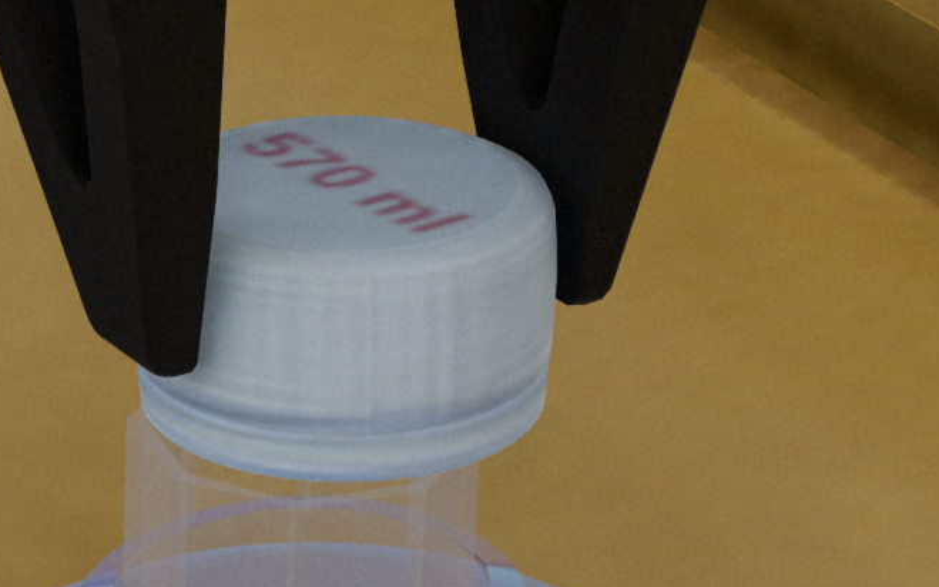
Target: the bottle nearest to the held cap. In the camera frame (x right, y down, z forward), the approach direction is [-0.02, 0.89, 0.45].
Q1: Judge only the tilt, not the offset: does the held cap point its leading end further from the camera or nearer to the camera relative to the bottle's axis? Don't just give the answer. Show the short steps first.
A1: If it were straight, the held cap would be seen about 63° from end-on
It's seen about 66° from end-on
Its upper end leans 66 - 63 = 3° further from the camera, so its leading end points nearer to the camera
Final answer: nearer

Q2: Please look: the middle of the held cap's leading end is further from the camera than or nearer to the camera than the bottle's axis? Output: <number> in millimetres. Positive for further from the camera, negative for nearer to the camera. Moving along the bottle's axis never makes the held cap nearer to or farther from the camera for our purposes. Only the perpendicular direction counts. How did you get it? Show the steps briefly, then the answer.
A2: Leading end at [342, 401], bottle at [303, 425]
Gap along the axis ≈ 1.9 mm
Pushed straight on, it lands at [341, 423]
Its miss has a component of 3.1 px further from the camera
Scale that way ≈ 5.81 px/mm
Offset = 3.1 / 5.81 = 0.5 mm
Final answer: +0.5

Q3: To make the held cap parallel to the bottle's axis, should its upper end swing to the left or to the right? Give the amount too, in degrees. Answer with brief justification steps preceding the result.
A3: Leading end at [342, 401]
10 mm back along its center line: [342, 284]
If it were straight, that would be at [346, 287]
The difference has a component of 3.3 px to the left
At about 12.78 px/mm, that's 3.3 / 12.78 = 0.3 mm
Its upper end leans asin(0.3 / 10) = 2° that way, so its leading end points to the right
Final answer: 2 deg right

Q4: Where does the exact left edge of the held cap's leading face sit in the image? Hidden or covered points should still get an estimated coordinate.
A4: [139, 400]

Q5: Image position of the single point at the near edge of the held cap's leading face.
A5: [339, 485]

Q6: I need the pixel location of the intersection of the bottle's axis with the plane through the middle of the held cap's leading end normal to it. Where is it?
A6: [304, 403]
